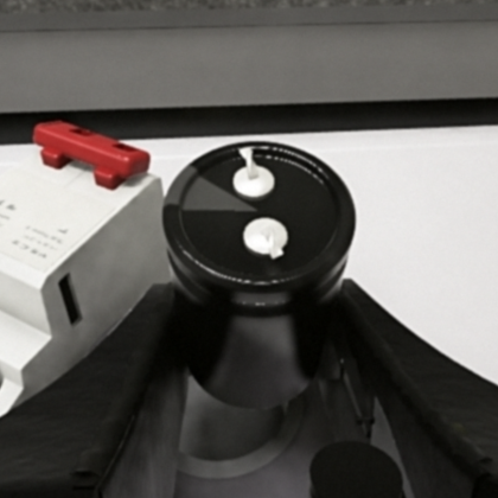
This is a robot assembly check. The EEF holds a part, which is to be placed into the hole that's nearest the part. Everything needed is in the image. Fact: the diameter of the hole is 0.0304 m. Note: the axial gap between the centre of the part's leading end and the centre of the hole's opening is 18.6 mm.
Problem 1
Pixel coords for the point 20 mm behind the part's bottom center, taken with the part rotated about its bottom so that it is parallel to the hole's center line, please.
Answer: [254, 276]

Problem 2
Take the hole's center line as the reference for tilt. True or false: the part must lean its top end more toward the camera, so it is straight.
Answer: False

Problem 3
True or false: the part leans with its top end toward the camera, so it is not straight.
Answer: True

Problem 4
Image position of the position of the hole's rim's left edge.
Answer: [150, 397]

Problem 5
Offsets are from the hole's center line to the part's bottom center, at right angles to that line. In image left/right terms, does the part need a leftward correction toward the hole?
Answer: Yes

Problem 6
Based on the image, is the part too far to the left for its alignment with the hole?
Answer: No

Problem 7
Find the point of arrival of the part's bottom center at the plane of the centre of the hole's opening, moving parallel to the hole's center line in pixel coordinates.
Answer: [252, 394]

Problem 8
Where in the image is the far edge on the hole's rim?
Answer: [219, 340]

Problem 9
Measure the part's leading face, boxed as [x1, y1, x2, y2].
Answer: [184, 285, 322, 411]

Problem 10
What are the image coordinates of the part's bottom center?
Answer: [253, 344]

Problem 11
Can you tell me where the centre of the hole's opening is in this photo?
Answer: [219, 395]

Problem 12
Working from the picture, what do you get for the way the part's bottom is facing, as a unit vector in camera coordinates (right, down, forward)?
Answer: [-0.02, 0.60, 0.80]

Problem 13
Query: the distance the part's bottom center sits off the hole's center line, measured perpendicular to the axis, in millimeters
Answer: 7.3
